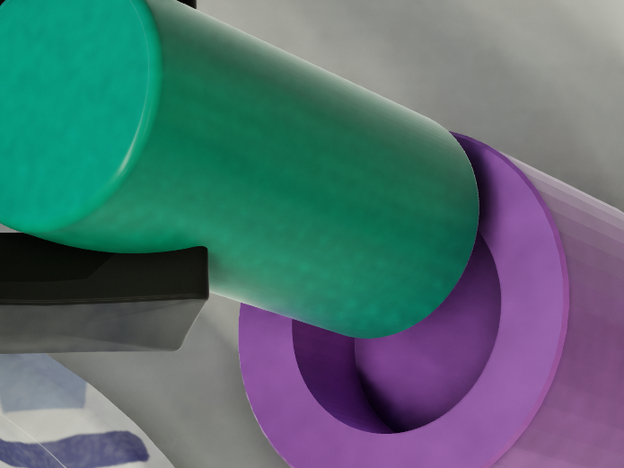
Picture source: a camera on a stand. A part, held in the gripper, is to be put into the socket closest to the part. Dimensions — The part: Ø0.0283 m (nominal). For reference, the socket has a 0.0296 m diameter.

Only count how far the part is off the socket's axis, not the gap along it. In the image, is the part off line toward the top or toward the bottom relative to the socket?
Toward the top
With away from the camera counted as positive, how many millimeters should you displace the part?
-3 mm
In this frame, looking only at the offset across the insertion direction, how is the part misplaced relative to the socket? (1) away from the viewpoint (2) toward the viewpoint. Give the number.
1
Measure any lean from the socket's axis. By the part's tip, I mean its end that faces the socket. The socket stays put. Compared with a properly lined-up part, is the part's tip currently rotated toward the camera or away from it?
The tip is rotated 4° toward the camera.
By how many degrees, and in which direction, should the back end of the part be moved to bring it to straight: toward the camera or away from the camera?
4°, toward the camera
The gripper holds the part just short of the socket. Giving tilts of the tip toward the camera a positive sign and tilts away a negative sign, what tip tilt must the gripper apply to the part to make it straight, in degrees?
-4°
